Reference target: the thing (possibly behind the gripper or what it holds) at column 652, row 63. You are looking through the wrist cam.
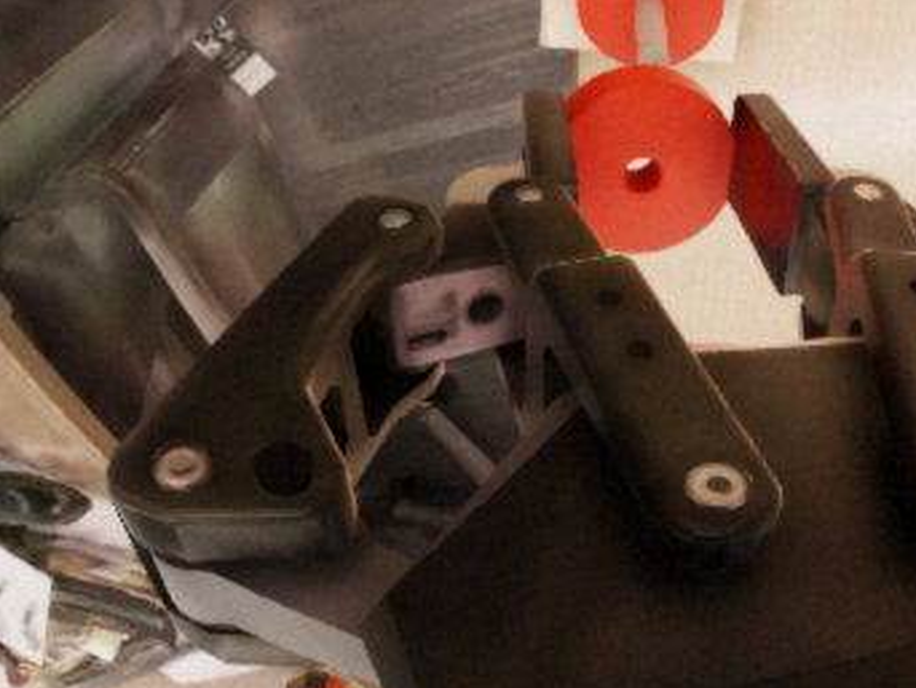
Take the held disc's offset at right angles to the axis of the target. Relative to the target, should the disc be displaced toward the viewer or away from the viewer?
Toward the viewer
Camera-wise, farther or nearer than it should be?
Farther
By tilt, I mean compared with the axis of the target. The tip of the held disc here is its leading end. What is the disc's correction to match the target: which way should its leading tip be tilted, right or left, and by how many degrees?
Right, 10 degrees
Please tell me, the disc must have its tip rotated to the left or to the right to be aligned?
To the right.
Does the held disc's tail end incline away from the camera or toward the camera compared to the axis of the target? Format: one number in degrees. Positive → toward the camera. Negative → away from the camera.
+7
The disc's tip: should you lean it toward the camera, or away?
toward
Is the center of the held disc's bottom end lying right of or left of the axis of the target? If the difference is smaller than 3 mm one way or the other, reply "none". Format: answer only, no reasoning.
left
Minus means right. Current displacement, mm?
4.2 mm
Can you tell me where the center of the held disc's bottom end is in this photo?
[636, 149]
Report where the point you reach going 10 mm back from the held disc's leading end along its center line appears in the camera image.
[645, 172]
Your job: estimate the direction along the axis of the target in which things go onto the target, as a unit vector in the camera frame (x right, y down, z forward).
[0.06, -0.56, 0.83]
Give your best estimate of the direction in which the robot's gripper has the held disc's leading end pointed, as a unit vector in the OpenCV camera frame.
[-0.09, -0.45, 0.89]
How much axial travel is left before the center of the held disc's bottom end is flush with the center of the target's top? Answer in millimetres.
20.4 mm
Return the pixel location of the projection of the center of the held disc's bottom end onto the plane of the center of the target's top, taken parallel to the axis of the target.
[635, 98]
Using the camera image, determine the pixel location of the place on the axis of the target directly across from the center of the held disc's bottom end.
[656, 111]
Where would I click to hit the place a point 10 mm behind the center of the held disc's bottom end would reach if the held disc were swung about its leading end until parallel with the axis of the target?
[637, 178]
